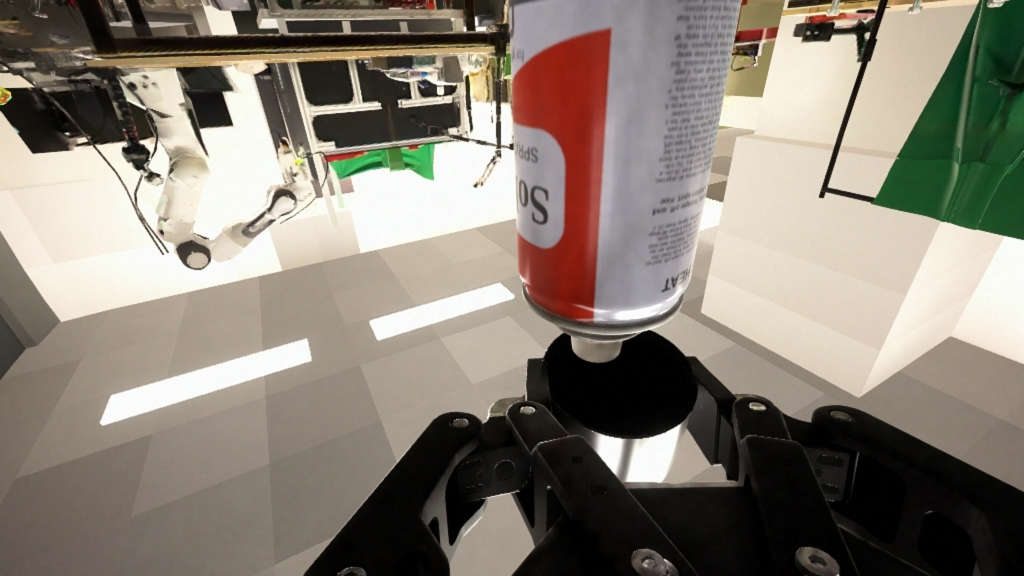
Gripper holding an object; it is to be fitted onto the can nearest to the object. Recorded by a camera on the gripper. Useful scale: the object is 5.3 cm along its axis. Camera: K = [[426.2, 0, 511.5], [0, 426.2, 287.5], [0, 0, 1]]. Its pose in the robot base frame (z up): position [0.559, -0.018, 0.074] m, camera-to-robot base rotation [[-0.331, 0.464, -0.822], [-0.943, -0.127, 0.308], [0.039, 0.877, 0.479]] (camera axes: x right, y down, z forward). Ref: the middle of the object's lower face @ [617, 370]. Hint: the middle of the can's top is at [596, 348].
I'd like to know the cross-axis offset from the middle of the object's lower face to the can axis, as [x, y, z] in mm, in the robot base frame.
[-2.1, 8.0, 0.0]

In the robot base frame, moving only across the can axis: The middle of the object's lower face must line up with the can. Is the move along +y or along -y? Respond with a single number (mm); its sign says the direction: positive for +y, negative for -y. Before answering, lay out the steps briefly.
Move right ≈ -7.8 mm, along [-0.09, -1.00, 0.00]
Move farther from the camera ≈ 2.9 mm, along [-1.00, 0.09, 0.00]
y: -7.8 × -1.0 + 2.9 × 0.09 = 8.1 mm
Final answer: +8.1

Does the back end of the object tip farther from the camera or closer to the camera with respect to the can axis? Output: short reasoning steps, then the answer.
Leading end at [617, 370]
50 mm back along its center line: [604, 452]
If it were straight, that would be at [607, 467]
The difference has a component of 14.2 px farther from the camera
At about 1.99 px/mm, that's 14.2 / 1.99 = 7.1 mm
Its back end leans asin(7.1 / 50) = 8° that way, so its leading end points closer to the camera
Final answer: farther

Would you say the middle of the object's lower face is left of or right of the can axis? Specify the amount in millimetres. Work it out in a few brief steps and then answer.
Leading end at [617, 370], can at [596, 348]
Gap along the axis ≈ 6.2 mm
Pushed straight on, it lands at [618, 356]
Its miss has a component of 23.1 px right
Scale that way ≈ 2.98 px/mm
Offset = 23.1 / 2.98 = 7.8 mm
Final answer: right, 7.8 mm

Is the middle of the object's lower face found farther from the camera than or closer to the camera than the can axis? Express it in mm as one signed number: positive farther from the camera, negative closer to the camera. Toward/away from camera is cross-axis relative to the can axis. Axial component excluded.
-2.9

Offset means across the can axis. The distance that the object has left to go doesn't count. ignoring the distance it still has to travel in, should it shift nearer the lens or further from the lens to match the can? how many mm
further from the lens, 2.9 mm

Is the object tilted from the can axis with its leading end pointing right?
yes

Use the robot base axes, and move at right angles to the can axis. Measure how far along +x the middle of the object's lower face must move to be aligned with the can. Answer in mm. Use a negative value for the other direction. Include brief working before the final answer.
Move right ≈ -7.8 mm, along [-0.09, -1.00, 0.00]
Move farther from the camera ≈ 2.9 mm, along [-1.00, 0.09, 0.00]
x: -7.8 × -0.09 + 2.9 × -1.0 = -2.2 mm
Final answer: -2.2

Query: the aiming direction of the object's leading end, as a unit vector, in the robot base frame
[0.14, -0.04, -0.99]
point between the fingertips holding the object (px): [606, 376]
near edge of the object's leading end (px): [613, 436]
